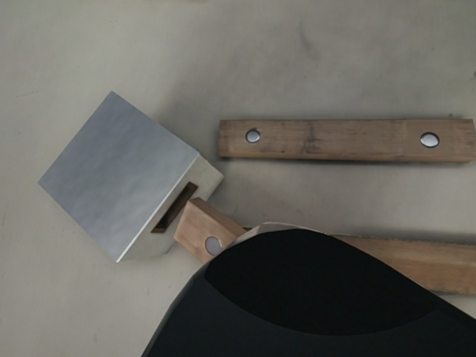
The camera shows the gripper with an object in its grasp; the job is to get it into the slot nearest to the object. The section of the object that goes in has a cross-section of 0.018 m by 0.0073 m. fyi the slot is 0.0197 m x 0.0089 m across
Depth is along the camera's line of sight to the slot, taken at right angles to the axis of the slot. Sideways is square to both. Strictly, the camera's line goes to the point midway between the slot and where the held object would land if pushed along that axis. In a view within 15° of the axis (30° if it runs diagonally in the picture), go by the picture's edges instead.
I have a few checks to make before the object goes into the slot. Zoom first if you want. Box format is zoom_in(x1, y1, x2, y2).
zoom_in(120, 160, 230, 270)
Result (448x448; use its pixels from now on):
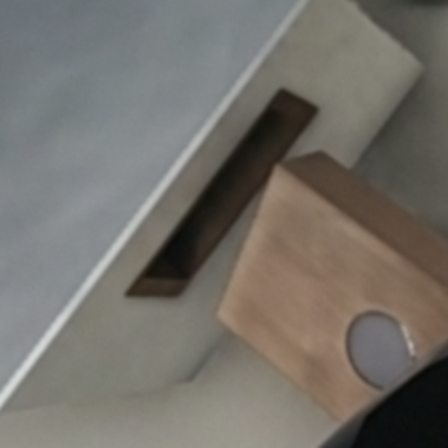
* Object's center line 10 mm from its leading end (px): [344, 291]
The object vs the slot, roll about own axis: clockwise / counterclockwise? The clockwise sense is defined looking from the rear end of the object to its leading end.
Counterclockwise
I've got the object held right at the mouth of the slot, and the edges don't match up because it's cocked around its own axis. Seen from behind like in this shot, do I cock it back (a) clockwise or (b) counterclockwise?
a
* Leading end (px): [267, 231]
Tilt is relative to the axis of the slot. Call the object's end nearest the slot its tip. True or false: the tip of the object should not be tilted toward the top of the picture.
False
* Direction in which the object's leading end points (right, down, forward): [-0.79, -0.50, 0.35]
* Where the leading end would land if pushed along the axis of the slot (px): [226, 198]
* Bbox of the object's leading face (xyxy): [211, 147, 322, 316]
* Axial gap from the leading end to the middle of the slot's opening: 5.5 mm
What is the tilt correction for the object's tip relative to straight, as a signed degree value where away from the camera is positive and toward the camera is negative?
-5°
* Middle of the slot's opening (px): [227, 196]
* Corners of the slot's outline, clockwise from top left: [270, 107], [304, 123], [187, 279], [142, 277]
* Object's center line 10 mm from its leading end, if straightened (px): [344, 296]
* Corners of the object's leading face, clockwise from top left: [274, 161], [322, 147], [260, 293], [211, 316]
